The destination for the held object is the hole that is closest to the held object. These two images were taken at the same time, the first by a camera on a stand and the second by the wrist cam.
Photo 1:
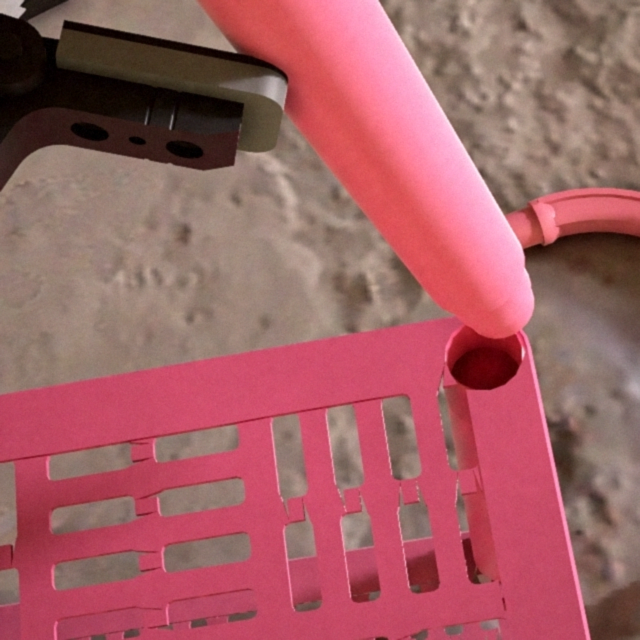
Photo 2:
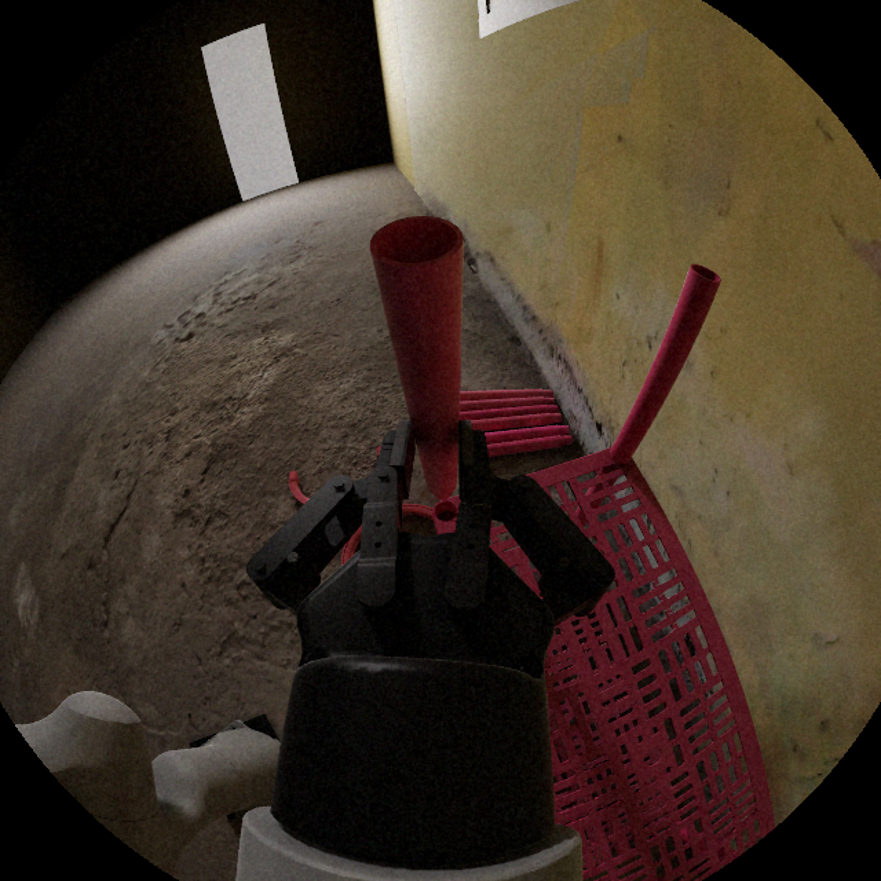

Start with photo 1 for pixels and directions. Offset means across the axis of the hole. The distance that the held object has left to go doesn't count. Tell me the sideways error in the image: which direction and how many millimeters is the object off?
Right, 5.1 mm
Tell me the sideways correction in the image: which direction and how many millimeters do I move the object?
Left, 5.1 mm
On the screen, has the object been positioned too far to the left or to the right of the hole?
It has been positioned too far to the right.
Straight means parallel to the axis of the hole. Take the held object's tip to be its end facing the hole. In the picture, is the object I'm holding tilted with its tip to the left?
No
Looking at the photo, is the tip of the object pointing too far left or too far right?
It's pointing too far right.
